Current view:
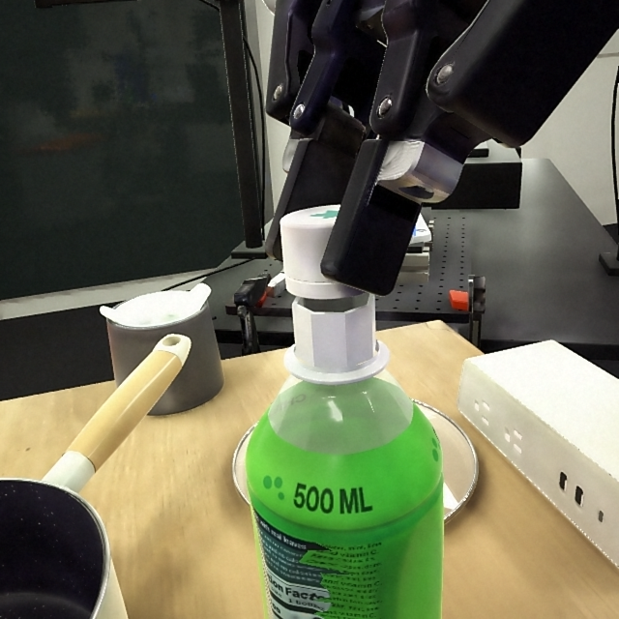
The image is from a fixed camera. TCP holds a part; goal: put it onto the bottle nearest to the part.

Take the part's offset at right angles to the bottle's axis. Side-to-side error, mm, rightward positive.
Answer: 1 mm
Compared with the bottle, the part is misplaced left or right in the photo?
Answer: Right
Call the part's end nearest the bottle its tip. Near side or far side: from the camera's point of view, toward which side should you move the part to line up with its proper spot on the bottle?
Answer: Near side
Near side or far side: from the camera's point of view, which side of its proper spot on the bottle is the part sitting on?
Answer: Far side
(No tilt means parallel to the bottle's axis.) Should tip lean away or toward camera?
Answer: away
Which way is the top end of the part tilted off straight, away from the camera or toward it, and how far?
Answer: Away from the camera, 3 degrees
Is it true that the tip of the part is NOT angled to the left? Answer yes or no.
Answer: yes
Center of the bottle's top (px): (333, 298)
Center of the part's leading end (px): (336, 282)
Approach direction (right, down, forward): [0.06, 0.92, 0.38]
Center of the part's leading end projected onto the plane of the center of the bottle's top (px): (337, 293)
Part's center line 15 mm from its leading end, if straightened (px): (334, 233)
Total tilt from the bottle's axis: 3°
